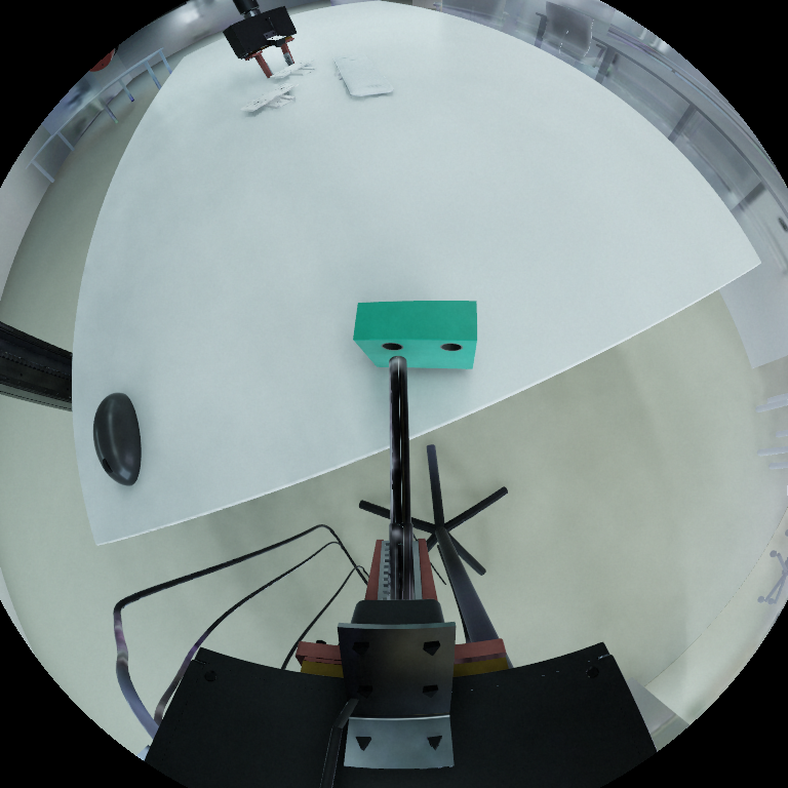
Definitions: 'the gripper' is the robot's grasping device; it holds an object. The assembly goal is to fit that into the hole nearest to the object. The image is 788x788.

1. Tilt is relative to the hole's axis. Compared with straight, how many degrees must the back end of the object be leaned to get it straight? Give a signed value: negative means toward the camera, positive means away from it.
+9°
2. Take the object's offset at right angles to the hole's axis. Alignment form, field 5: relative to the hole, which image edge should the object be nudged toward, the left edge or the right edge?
Left edge
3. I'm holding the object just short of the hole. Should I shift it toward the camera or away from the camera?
I should shift it toward the camera.
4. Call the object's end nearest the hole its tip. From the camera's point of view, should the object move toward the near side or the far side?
Toward the near side.
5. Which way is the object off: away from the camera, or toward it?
away
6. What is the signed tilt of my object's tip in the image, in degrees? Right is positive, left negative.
-5°
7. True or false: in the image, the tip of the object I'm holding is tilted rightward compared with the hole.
False
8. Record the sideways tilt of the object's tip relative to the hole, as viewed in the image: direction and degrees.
Left, 5°
